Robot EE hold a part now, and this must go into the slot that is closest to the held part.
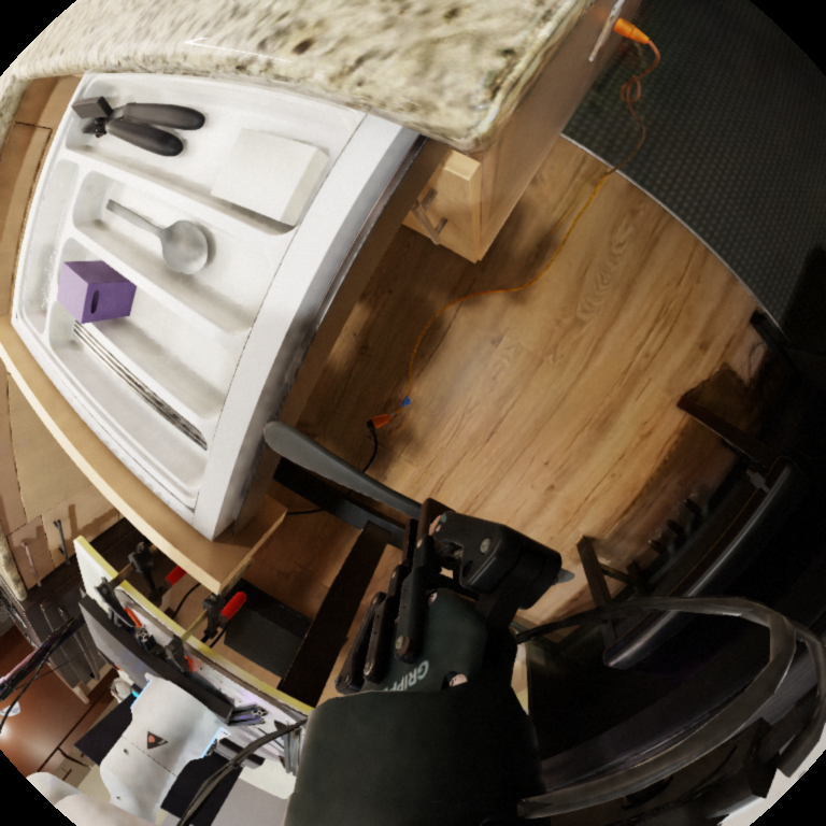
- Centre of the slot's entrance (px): (94, 302)
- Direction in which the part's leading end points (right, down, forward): [-0.86, -0.50, -0.14]
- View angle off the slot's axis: 39 degrees
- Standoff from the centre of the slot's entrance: 195.9 mm
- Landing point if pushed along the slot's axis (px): (88, 291)
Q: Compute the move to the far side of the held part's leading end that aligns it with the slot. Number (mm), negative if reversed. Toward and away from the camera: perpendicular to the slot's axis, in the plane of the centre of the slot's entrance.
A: +13.5
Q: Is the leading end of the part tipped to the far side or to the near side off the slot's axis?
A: Near side
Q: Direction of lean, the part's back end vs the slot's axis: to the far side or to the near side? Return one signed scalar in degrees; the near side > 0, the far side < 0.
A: -8
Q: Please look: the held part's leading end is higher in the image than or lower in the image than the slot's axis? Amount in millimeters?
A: Higher, 2.9 mm
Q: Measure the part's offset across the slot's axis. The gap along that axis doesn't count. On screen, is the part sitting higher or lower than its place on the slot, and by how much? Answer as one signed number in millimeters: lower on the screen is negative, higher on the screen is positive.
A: +2.9 mm
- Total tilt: 8 degrees
